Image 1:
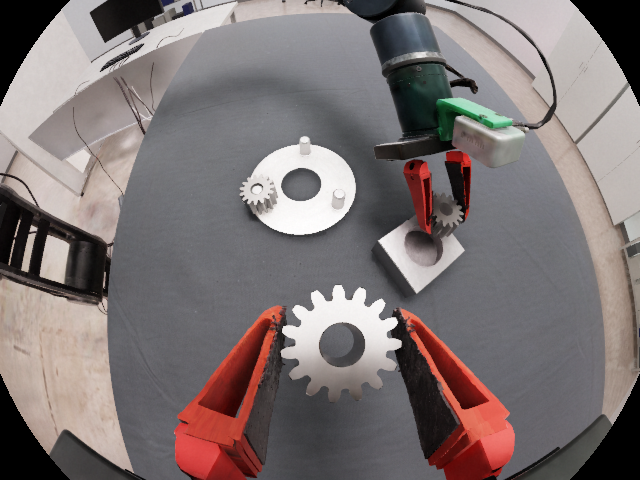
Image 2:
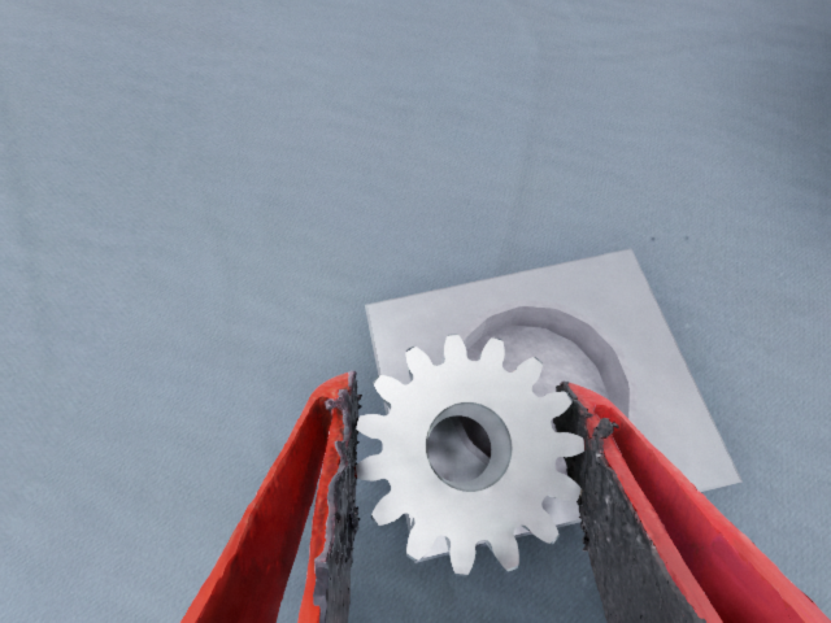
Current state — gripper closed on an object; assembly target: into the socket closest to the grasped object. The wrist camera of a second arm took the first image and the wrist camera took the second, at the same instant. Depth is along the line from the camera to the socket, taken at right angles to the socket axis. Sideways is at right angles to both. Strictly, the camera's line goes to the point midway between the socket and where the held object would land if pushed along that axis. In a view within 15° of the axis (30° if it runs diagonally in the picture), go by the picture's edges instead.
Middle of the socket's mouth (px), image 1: (424, 245)
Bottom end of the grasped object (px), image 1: (436, 221)
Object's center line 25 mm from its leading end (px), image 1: (445, 209)
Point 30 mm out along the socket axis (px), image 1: (436, 235)
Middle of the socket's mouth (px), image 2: (539, 386)
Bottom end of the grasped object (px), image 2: (458, 448)
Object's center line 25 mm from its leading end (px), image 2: (468, 445)
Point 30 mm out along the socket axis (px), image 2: (571, 351)
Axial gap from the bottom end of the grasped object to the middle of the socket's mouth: 1.0 cm
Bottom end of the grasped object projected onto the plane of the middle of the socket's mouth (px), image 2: (456, 453)
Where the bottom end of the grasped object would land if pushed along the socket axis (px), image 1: (433, 225)

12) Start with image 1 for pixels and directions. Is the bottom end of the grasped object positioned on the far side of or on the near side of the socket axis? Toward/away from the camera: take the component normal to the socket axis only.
Far side

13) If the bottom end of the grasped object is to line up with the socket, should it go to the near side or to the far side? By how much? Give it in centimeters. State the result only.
Near side, 2.7 cm

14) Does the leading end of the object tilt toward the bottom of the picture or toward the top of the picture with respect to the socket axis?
Down

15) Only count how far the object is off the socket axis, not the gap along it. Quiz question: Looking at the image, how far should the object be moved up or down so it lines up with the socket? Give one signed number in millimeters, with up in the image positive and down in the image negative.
-10 mm

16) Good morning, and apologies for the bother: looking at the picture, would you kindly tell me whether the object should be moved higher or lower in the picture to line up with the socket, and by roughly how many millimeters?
Lower, by 10 mm

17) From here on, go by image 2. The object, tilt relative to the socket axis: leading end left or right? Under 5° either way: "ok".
ok
